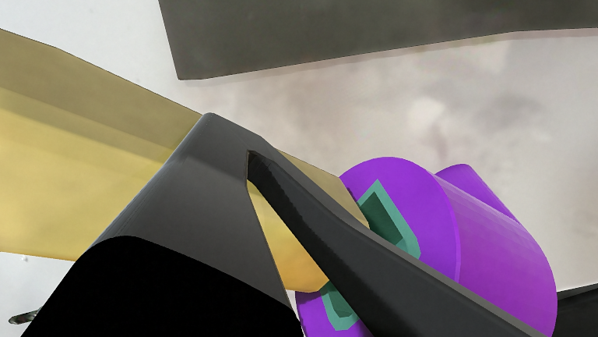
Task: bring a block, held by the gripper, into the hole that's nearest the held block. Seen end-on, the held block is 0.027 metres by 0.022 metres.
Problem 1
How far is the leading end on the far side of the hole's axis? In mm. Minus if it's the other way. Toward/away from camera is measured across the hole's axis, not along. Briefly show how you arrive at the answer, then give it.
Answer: Leading end at (326, 237), hole at (357, 255)
Gap along the axis ≈ 4.3 mm
Pushed straight in, it lands at (338, 241)
Its miss has a component of 22.5 px farther from the camera
Scale that way ≈ 2.45 px/mm
Offset = 22.5 / 2.45 = 9.2 mm
So: 9.2
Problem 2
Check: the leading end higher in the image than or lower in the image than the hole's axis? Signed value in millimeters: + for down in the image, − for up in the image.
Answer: -2.2
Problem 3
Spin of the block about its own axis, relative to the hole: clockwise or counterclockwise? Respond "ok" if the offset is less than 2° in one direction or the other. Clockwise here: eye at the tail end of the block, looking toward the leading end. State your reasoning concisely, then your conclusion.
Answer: Across its leading end, its midline runs from (298, 266) to (358, 205)
Matched to the hole, that would run from (297, 266) to (358, 205)
So it's rolled about 1° counterclockwise
So: ok
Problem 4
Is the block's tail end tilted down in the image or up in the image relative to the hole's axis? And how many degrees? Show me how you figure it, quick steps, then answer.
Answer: Leading end at (326, 237)
50 mm back along its center line: (153, 187)
If it were straight, that would be at (148, 178)
The difference has a component of 7.6 px down in the image
At about 5.03 px/mm, that's 7.6 / 5.03 = 1.5 mm
Its tail end leans asin(1.5 / 50) = 2° that way, so its leading end points up in the image
So: down, 2°
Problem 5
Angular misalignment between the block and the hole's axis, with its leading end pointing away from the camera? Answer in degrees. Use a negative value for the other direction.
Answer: 8
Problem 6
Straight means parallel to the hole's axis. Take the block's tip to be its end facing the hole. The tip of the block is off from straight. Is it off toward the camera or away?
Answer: away
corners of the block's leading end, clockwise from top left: (341, 178), (378, 236), (311, 300), (286, 238)
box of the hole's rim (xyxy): [315, 191, 415, 325]
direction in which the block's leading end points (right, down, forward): [0.72, 0.32, 0.61]
